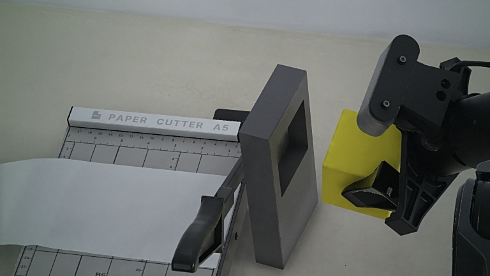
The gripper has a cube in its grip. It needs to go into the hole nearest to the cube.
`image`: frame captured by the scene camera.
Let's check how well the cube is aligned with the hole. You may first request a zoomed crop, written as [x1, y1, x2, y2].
[240, 50, 410, 220]
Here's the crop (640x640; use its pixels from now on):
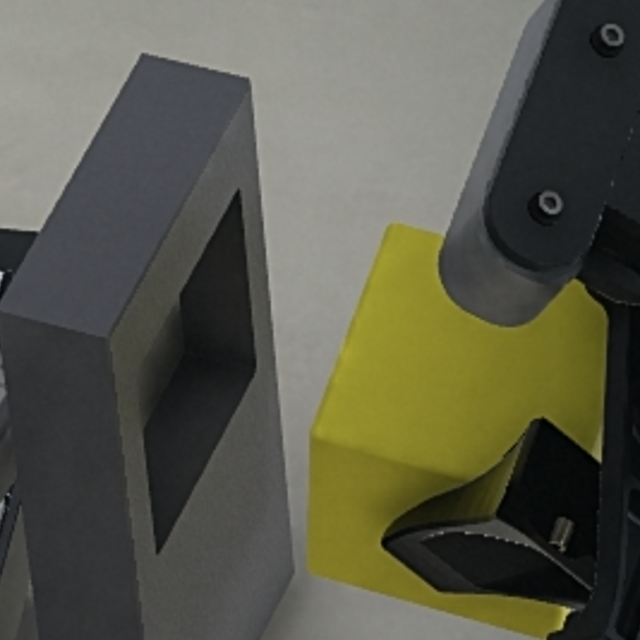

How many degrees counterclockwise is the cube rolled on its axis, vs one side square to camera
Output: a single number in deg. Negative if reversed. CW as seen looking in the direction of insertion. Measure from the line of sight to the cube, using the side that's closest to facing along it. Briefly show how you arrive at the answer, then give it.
Across its leading end, its midline runs from [305, 504] to [385, 291]
Square to the camera, that would run from [310, 525] to [381, 268]
So it's rolled about 31° clockwise
Final answer: -31

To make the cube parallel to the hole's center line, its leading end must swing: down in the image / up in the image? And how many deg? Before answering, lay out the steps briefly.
Leading end at [345, 397]
30 mm back along its center line: [472, 432]
If it were straight, that would be at [469, 428]
The difference has a component of 3.0 px down in the image
At about 4.44 px/mm, that's 3.0 / 4.44 = 0.7 mm
Its back end leans asin(0.7 / 30) = 1° that way, so its leading end points up in the image
Final answer: 1° down

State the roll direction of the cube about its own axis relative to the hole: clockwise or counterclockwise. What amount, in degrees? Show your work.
Across its leading end, its midline runs from [305, 504] to [385, 291]
Matched to the hole, that would run from [306, 493] to [384, 302]
So it's rolled about 8° counterclockwise
Final answer: 8° counterclockwise

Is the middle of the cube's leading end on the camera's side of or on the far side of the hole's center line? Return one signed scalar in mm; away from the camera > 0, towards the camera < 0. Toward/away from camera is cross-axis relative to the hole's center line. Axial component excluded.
5.1

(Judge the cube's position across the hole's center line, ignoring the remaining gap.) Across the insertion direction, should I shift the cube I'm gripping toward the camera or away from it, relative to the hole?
I should shift it toward the camera.

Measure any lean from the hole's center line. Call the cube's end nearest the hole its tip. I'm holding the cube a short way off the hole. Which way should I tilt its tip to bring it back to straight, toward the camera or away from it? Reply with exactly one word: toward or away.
away
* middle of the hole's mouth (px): [198, 372]
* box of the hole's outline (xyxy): [135, 184, 257, 559]
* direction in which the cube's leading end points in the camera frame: [-0.95, -0.26, 0.19]
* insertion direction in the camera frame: [-0.91, -0.23, 0.33]
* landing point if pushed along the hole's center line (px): [207, 362]
